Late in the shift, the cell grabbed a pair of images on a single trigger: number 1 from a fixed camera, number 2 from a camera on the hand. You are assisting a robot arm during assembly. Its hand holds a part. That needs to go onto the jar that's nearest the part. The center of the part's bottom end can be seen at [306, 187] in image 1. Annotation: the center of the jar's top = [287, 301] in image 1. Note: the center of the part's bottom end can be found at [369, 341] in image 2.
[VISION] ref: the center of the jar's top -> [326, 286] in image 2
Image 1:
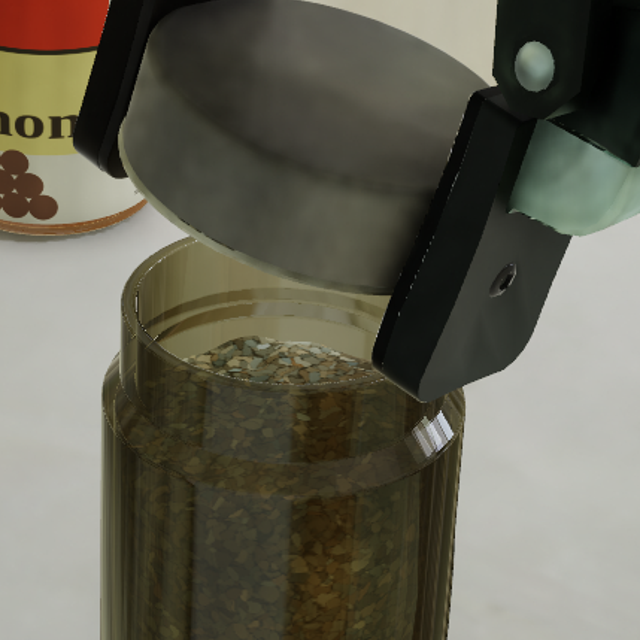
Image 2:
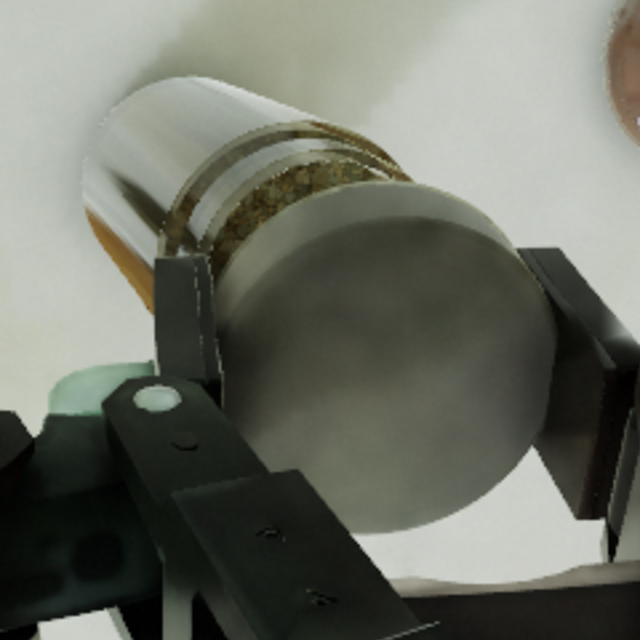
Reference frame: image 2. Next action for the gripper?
Tilt the part's rear end 10 degrees right and 9 degrees up in the image, pivoting on its leading end. Move the part 0.002 m left and 0.004 m up in the image. Then guide it straight on.
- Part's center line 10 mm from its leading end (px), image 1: [330, 113]
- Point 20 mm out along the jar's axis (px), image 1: [294, 149]
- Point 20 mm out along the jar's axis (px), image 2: [379, 326]
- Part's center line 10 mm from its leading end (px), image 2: [384, 376]
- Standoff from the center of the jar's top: 0.013 m
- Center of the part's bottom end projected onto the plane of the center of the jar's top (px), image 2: [336, 314]
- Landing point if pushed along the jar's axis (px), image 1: [302, 284]
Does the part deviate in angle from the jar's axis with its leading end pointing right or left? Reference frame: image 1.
Left
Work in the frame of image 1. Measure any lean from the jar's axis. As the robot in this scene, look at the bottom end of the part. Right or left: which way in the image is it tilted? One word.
left
